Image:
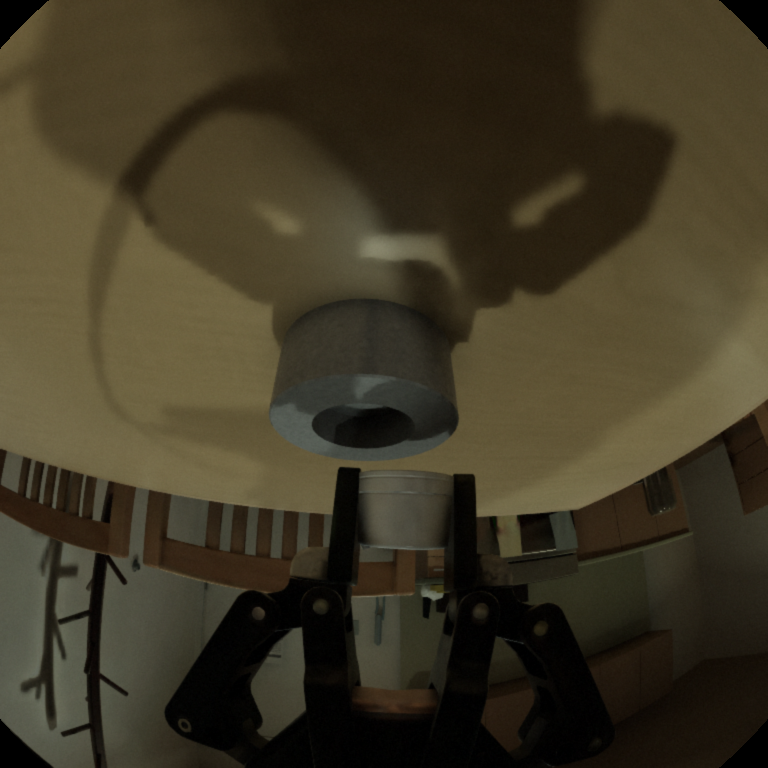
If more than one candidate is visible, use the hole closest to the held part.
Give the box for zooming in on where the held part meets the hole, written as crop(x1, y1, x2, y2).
crop(260, 380, 580, 700)
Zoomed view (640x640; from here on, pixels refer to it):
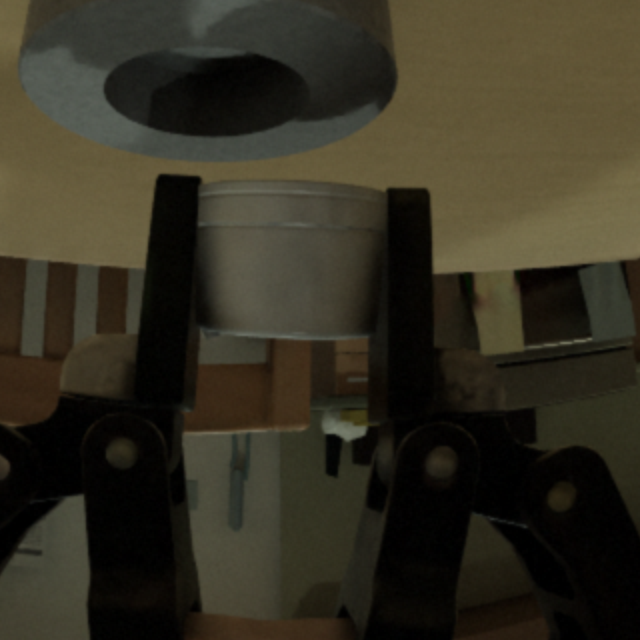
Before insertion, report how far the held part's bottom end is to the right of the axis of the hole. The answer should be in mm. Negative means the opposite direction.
14.6
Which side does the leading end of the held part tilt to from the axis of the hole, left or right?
right
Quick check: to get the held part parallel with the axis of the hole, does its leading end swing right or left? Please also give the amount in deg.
3 degrees left
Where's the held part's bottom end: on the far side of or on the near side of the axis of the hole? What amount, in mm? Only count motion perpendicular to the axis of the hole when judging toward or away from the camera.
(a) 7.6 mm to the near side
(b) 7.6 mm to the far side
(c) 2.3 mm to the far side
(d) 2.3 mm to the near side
c
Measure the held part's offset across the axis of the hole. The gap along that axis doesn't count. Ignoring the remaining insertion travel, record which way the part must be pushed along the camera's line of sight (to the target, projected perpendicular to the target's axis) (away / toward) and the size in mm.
Toward, 2.3 mm
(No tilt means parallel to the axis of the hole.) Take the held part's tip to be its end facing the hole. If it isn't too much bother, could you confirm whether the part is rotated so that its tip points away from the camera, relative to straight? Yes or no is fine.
No
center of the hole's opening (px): (206,97)
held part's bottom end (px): (292,194)
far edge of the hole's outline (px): (211,137)
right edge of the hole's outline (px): (310,97)
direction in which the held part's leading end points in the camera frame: [0.06, -0.92, 0.39]
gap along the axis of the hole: 16.9 mm
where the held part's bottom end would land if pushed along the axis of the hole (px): (289,103)
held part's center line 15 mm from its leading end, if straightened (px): (294,282)
